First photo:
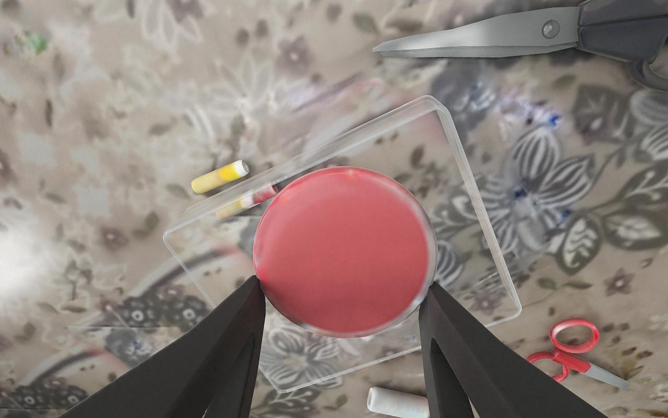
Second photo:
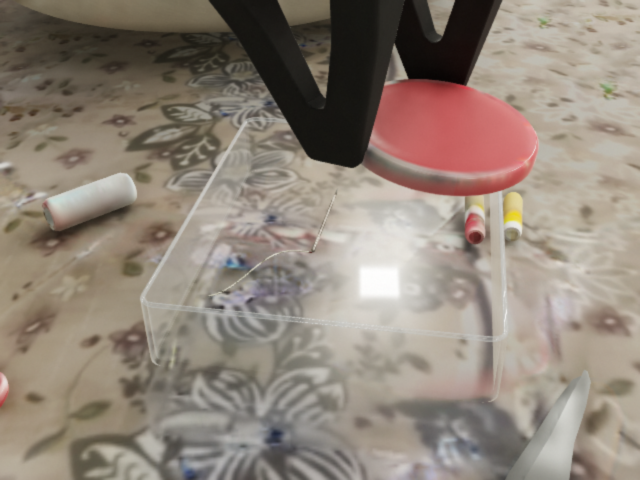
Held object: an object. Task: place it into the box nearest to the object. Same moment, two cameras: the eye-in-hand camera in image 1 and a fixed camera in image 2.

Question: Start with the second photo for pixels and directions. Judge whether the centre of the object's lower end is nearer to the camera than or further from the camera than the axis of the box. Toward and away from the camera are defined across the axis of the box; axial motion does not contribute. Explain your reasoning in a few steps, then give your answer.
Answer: The second photo: leading end at (436, 142), box at (347, 203)
The first photo: leading end at (344, 252), box at (346, 276)
Let g be the gap along the axis, d the offset away from the second photo's camera, and s the offset to the right in the second photo
s ≈ 22.4 mm
In the second photo it looks 15.1 mm out along the axis: 0.86 g + 0.52 d - 0.03 s = 15.1
In the first photo it looks -0.6 mm across the axis (right is positive): -0.86 d - 0.51 s = -0.6
Solving: g = 25.9 mm, d = -12.6 mm
So: Nearer

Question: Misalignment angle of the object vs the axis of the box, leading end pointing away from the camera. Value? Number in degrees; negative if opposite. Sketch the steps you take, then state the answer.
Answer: If it were straight, the object would be seen about 64° from end-on
It's seen about 60° from end-on
Its rear end leans 64 - 60 = 4° nearer to the camera, so its leading end points further from the camera
So: 4

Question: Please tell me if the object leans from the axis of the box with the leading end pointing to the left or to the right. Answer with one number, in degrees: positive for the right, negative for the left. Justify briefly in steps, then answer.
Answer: Leading end at (436, 142)
10 mm back along its center line: (444, 106)
If it were straight, that would be at (439, 104)
The difference has a component of 4.7 px to the right
At about 4.26 px/mm, that's 4.7 / 4.26 = 1.1 mm
Its rear end leans asin(1.1 / 10) = 6° that way, so its leading end points to the left
So: -6
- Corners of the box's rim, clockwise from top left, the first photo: (161, 236), (443, 105), (521, 314), (280, 393)
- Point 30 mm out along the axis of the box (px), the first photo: (345, 336)
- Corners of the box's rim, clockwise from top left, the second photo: (247, 118), (496, 133), (505, 339), (139, 302)
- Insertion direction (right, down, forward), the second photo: [0.01, 0.83, 0.56]
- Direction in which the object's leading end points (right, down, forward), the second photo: [-0.09, 0.78, 0.62]
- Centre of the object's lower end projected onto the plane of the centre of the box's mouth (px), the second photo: (429, 232)
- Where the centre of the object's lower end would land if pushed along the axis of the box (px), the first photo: (346, 210)
